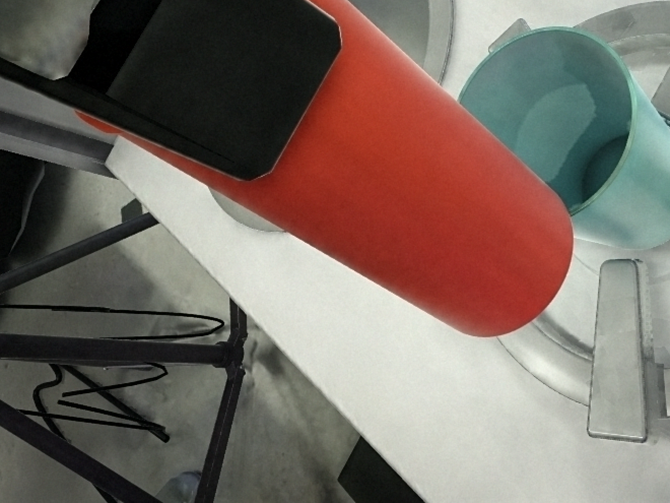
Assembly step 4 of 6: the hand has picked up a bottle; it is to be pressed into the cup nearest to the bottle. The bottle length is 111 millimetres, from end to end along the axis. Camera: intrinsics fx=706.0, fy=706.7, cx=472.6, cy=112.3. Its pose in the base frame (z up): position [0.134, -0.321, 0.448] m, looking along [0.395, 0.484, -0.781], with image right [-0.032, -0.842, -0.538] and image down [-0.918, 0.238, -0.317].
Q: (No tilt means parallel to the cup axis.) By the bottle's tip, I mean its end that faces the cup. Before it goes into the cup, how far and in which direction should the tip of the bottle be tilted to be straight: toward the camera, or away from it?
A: 8° away from the camera

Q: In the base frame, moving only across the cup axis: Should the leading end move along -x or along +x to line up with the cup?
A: +x

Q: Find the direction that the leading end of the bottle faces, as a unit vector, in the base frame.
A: [-0.23, -0.01, -0.97]

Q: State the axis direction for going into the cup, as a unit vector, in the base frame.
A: [0.00, 0.00, -1.00]

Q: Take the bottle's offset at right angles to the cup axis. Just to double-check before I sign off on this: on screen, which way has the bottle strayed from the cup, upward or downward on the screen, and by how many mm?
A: Downward, 30 mm

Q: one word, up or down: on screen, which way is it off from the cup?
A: down

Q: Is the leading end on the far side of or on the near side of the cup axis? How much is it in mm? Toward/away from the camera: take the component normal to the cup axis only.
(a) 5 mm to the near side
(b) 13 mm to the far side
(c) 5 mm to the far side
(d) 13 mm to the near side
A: d

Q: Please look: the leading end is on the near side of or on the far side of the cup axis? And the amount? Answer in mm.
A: near side, 13 mm

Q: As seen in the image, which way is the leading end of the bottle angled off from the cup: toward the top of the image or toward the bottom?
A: bottom

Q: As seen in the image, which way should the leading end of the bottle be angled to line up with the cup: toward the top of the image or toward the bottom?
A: top

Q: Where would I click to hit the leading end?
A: (500, 255)

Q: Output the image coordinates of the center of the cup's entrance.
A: (535, 122)

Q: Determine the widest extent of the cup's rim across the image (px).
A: 199 px

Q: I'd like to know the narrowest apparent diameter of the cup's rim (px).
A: 168 px

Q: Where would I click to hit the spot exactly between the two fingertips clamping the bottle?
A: (240, 73)

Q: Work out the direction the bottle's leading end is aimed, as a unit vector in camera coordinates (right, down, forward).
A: [0.54, 0.52, 0.66]

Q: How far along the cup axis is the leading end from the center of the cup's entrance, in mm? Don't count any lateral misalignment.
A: 9 mm

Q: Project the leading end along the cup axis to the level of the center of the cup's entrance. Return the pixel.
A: (522, 262)

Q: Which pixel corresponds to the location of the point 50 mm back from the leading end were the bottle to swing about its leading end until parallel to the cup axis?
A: (336, 204)
